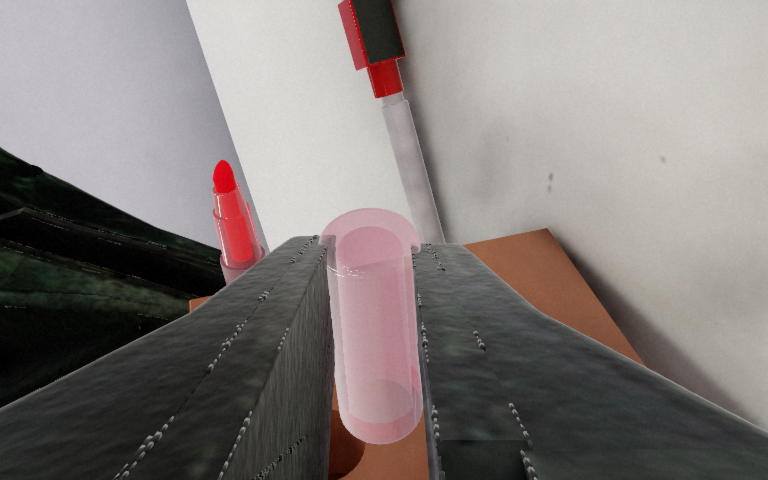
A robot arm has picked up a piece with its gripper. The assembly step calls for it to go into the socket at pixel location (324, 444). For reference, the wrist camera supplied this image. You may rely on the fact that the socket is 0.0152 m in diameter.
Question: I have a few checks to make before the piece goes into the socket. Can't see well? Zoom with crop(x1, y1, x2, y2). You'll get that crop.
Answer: crop(150, 80, 550, 480)
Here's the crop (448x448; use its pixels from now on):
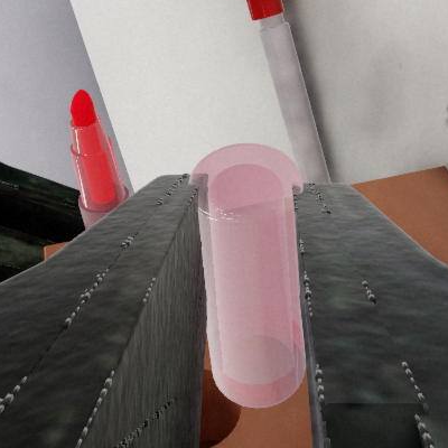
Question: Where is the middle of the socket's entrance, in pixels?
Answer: (195, 408)
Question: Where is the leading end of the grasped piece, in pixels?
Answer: (258, 365)
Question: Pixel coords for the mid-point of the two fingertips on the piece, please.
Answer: (247, 179)
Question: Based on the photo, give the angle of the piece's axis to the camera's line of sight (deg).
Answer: 31°
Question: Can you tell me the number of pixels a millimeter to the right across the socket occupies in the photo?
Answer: 6.1
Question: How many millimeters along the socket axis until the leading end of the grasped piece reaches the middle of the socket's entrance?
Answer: 16 mm
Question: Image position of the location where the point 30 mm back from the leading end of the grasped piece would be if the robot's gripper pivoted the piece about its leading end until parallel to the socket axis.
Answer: (248, 218)
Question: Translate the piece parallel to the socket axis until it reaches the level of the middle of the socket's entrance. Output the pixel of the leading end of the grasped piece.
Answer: (262, 424)
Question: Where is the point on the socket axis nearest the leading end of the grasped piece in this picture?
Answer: (184, 348)
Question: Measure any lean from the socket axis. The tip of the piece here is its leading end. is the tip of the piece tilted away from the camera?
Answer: yes
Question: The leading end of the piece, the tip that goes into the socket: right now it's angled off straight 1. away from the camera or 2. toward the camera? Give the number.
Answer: 1
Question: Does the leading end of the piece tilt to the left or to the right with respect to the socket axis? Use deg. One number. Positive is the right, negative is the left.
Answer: 0
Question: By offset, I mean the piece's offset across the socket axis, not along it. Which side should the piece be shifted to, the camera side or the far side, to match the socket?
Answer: The far side, 5 mm.
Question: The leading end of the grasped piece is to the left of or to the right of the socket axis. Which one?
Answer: right
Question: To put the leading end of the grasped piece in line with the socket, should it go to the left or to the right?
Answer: left
